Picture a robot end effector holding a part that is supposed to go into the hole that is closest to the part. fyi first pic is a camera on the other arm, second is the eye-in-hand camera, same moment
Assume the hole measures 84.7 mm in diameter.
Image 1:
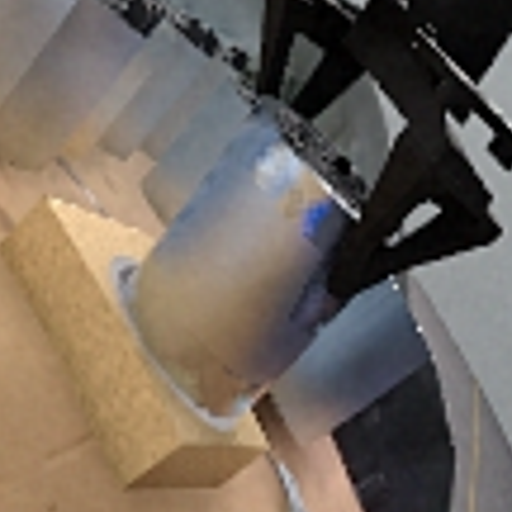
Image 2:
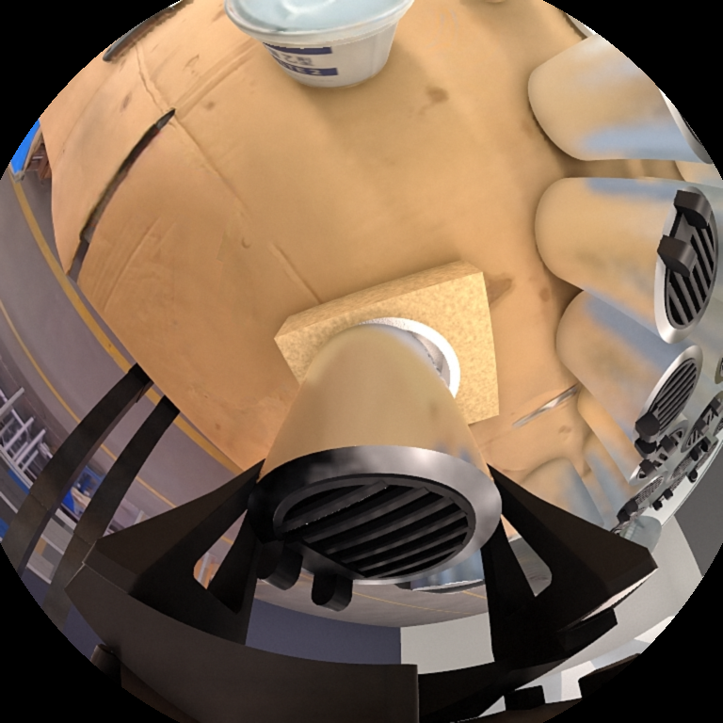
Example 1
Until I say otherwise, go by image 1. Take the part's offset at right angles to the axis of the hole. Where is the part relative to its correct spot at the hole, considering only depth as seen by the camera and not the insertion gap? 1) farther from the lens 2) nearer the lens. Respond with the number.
2
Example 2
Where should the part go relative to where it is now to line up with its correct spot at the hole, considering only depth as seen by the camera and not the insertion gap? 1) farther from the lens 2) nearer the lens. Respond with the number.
1
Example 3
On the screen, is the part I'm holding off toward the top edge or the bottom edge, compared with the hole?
bottom
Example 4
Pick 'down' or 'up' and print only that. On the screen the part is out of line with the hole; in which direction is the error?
down
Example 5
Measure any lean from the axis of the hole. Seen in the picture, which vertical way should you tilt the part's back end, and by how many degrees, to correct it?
Down, 5°
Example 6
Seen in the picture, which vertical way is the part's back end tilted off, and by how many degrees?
Up, 5°
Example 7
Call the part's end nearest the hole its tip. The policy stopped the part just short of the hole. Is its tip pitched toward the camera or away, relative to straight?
Its tip is pitched away from the camera.
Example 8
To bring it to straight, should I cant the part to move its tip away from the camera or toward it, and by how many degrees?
Tip toward the camera, 7°
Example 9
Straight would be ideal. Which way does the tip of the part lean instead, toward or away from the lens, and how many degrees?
Away from the lens, 7°
